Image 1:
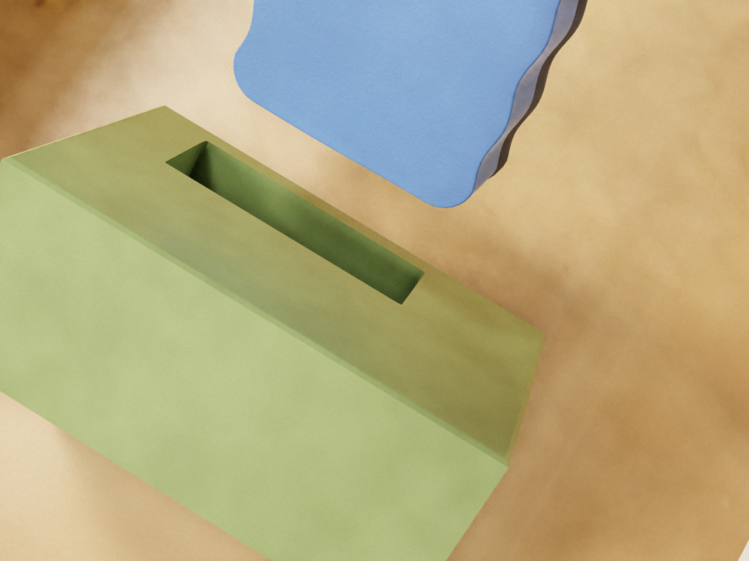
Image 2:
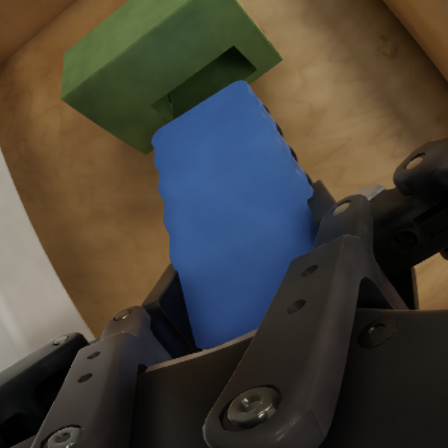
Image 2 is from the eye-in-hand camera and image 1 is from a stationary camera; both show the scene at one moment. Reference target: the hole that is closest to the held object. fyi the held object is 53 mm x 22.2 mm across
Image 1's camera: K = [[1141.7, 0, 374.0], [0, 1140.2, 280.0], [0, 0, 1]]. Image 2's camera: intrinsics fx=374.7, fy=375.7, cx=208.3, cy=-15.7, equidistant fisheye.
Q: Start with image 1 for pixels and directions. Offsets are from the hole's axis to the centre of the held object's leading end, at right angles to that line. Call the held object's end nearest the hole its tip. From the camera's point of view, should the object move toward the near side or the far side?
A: Toward the far side.
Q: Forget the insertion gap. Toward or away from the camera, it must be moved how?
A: Away from the camera
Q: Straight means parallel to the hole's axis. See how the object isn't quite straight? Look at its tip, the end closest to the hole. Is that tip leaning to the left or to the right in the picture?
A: Right
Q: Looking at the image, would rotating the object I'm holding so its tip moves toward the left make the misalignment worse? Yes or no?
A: No
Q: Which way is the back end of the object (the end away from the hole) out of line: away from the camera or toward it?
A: Toward it
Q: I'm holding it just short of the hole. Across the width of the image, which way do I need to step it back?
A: To the left.
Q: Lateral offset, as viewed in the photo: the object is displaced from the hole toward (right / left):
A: Right
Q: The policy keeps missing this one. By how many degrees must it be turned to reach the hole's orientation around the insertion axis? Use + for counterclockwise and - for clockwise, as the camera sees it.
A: 6°
